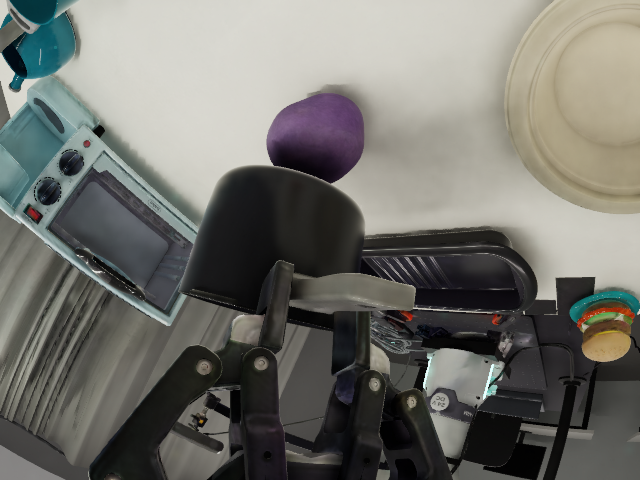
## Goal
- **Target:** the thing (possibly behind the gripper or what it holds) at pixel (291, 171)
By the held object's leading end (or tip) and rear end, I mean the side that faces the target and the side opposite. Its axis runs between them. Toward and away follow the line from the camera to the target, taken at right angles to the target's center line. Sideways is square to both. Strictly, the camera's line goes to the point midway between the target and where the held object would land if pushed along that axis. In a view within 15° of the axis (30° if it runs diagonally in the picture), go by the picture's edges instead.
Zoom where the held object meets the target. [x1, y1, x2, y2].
[160, 110, 360, 310]
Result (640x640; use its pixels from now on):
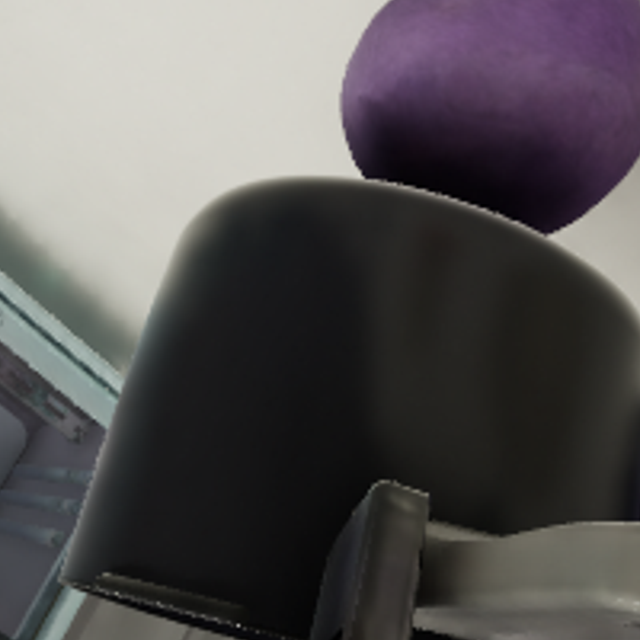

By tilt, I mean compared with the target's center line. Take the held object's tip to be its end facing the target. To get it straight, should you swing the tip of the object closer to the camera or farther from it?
farther

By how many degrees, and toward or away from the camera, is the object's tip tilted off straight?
10 degrees, toward the camera.
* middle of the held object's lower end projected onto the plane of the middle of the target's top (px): (451, 229)

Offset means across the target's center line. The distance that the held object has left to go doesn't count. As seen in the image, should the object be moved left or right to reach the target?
Left
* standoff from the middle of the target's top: 14.1 mm
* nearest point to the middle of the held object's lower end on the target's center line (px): (392, 242)
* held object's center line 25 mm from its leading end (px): (393, 383)
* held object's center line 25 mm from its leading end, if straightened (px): (372, 367)

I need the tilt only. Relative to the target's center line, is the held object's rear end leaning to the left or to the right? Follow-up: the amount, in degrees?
13 degrees right

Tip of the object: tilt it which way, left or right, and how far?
13° to the right
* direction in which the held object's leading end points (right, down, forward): [0.24, -0.94, 0.23]
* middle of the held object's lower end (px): (424, 276)
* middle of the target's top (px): (421, 195)

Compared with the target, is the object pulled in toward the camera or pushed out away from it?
Pushed out

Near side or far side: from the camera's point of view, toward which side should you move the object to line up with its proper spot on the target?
Near side
